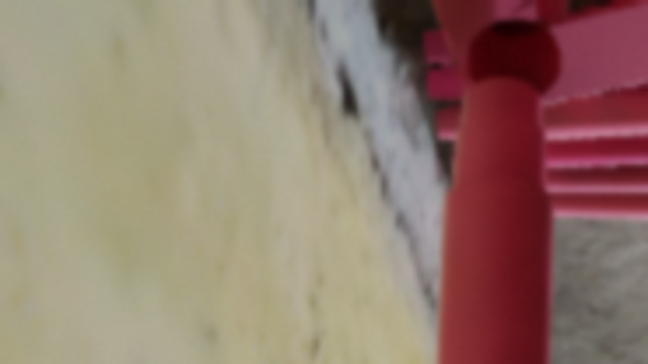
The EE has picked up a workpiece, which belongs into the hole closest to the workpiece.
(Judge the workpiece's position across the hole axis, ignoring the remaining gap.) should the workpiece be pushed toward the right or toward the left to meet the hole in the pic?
toward the right

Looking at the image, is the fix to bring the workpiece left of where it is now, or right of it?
The fix is to bring it right.

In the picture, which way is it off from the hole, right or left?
left

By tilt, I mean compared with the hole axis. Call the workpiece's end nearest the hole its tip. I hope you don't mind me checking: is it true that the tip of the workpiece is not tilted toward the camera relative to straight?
No

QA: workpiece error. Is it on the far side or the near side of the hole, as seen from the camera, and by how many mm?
Far side, 4.6 mm
